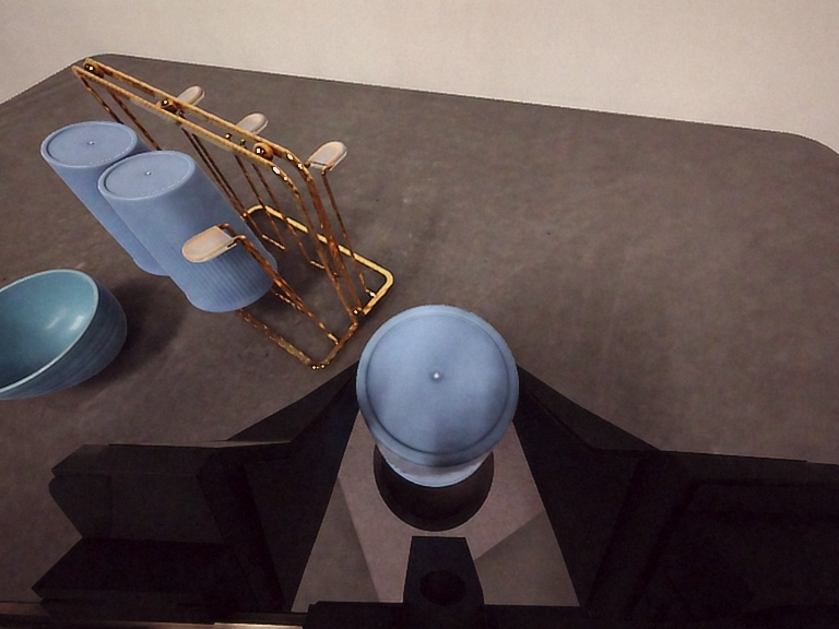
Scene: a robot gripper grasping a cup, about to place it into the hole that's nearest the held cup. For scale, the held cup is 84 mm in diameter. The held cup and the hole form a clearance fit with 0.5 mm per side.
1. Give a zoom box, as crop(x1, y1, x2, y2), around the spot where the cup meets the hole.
crop(290, 269, 650, 629)
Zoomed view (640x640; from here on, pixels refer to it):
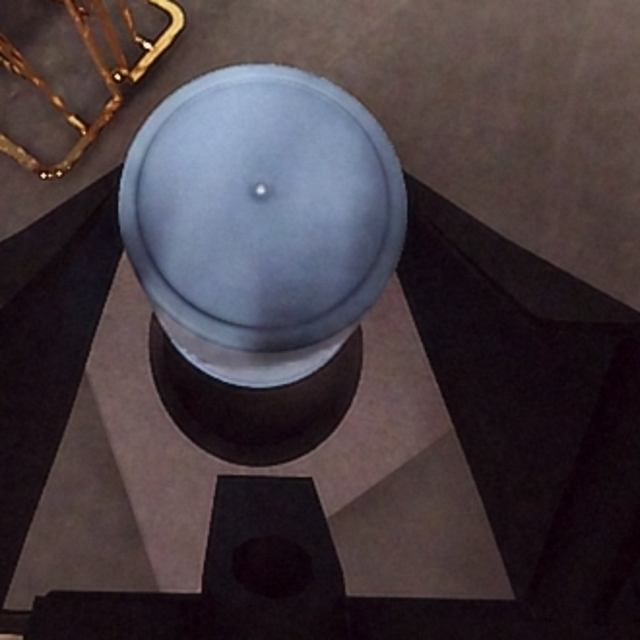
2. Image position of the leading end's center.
[255, 260]
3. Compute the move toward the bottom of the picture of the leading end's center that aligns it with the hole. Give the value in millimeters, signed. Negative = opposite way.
25.2
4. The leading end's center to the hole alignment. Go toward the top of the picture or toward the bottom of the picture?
Down
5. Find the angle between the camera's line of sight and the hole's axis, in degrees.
1 degree
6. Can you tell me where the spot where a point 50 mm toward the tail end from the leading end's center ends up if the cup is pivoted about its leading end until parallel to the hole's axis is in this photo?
[258, 237]
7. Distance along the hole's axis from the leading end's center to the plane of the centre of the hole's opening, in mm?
Unclear from nearly end-on: probably 3 to 26 mm. A side view would settle it.
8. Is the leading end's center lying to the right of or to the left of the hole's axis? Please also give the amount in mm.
Right, 0.7 mm
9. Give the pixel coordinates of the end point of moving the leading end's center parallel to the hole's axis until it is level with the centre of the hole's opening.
[255, 266]
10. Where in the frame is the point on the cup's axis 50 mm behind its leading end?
[257, 239]
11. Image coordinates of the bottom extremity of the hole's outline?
[257, 467]
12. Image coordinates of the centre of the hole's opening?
[255, 333]
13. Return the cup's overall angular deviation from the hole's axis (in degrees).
1 degree
